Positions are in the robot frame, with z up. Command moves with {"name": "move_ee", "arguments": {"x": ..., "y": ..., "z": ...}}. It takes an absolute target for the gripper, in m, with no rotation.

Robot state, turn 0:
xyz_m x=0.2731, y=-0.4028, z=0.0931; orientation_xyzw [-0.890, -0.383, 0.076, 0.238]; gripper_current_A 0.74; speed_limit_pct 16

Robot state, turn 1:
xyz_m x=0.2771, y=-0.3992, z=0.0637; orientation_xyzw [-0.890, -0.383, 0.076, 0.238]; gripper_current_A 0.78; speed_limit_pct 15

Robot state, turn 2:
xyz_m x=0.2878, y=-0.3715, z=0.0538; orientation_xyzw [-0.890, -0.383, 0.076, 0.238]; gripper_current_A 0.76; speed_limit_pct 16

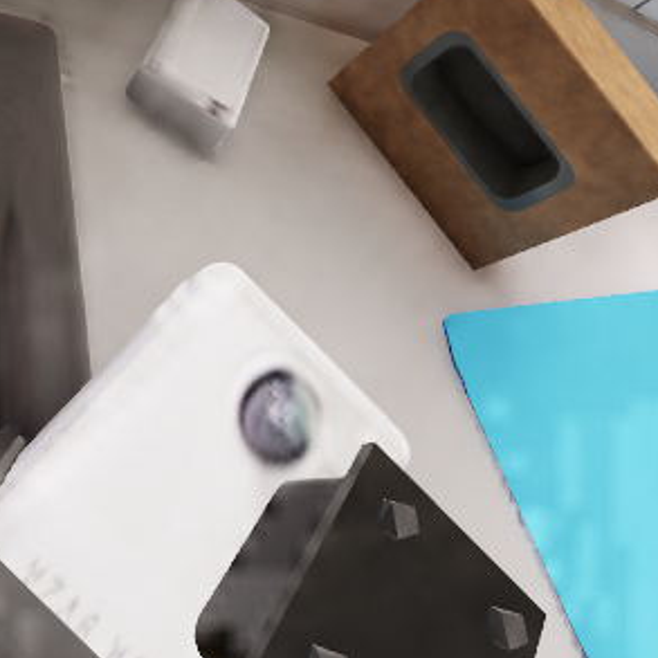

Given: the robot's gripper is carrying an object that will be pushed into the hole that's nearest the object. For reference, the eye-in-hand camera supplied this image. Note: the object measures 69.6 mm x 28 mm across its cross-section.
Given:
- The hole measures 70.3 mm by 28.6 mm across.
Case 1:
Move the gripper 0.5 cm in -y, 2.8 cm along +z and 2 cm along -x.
{"name": "move_ee", "arguments": {"x": 0.2678, "y": -0.3765, "z": 0.0818}}
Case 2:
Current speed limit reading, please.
16%
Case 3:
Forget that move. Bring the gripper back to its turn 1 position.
{"name": "move_ee", "arguments": {"x": 0.2771, "y": -0.3992, "z": 0.0637}}
